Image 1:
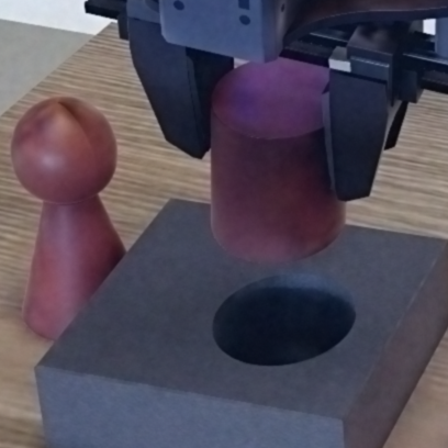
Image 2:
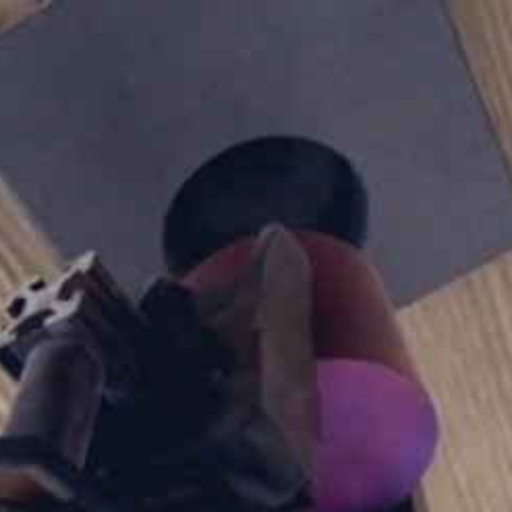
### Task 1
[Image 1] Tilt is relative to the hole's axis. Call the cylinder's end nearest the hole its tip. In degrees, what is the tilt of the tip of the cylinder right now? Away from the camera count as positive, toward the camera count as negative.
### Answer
+3.5°

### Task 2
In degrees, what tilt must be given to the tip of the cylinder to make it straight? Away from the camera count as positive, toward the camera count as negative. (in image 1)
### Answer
-3.5°

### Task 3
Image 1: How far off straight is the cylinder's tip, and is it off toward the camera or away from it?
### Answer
3.5°, away from the camera

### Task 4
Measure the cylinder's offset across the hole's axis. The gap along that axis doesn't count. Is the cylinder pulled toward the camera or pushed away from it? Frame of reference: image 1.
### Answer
pulled

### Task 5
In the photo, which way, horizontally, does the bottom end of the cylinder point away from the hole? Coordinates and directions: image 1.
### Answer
Left

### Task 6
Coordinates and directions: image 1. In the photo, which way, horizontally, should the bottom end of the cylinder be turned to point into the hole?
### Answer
Right

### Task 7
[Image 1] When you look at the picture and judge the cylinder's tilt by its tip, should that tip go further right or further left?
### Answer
The tip should go further right.
